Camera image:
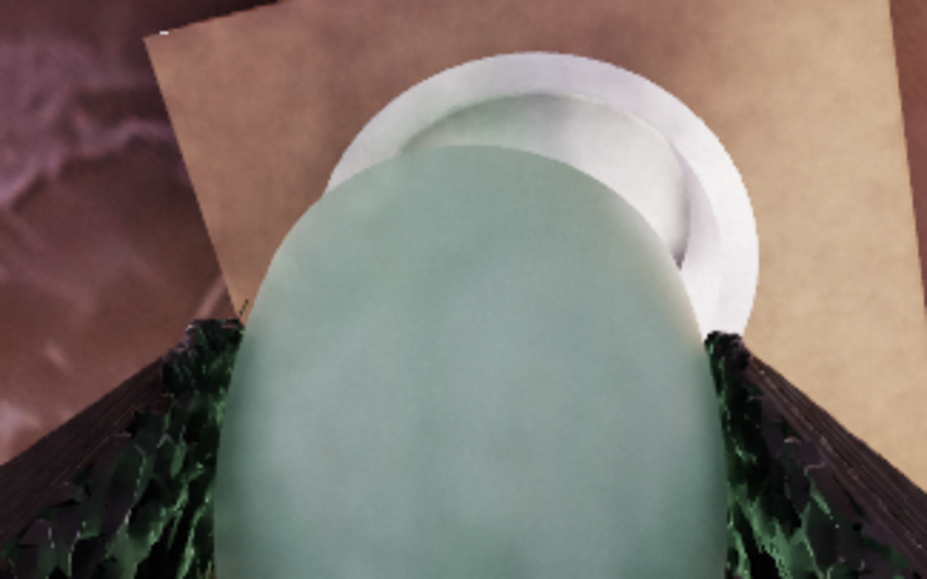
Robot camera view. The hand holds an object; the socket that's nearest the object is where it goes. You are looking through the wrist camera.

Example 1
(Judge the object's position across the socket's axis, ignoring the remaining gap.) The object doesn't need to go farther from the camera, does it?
Yes, it does.

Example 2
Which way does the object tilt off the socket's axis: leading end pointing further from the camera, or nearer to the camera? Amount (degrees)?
4 deg nearer

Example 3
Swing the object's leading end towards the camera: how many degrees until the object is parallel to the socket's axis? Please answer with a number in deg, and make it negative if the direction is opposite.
-4

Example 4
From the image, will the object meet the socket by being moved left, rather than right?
No
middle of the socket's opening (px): x=532, y=273
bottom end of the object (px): x=472, y=349
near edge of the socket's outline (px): x=524, y=89
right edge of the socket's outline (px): x=722, y=265
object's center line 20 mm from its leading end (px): x=469, y=450
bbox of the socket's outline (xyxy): [346, 89, 721, 437]
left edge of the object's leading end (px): x=258, y=356
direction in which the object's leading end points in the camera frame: [0.04, -0.30, 0.95]
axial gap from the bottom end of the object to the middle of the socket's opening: 27.9 mm
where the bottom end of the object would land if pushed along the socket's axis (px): x=475, y=266
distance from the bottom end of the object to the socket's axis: 10.0 mm
